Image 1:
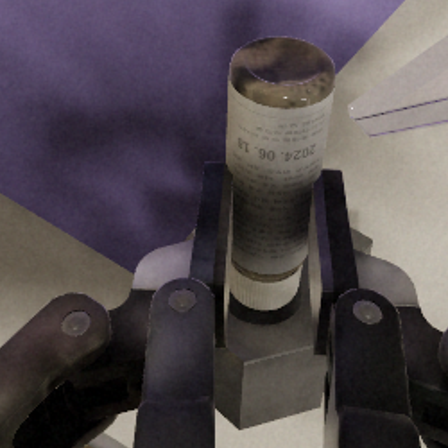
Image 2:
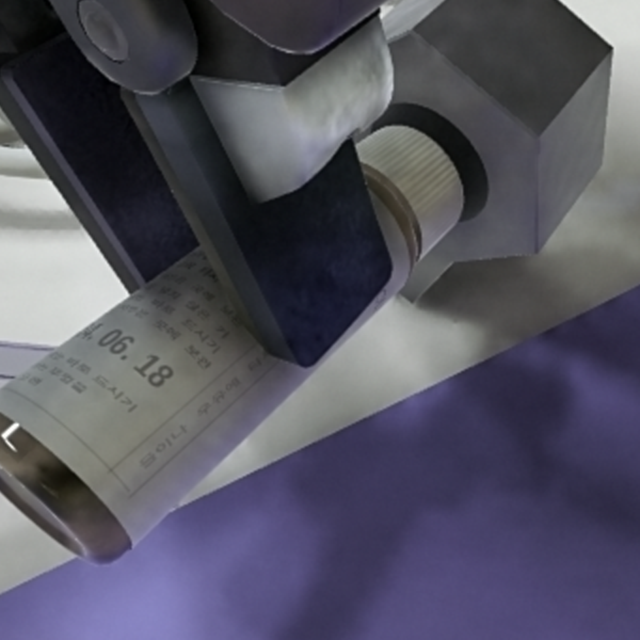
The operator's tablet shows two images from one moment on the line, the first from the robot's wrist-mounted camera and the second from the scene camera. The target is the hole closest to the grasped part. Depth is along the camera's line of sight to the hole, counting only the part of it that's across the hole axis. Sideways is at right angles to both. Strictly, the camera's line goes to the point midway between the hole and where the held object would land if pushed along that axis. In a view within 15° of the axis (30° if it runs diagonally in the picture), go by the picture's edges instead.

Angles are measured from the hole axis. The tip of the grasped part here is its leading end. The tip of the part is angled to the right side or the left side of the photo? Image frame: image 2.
It is angled to the right side.

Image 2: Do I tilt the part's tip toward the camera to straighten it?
Yes.
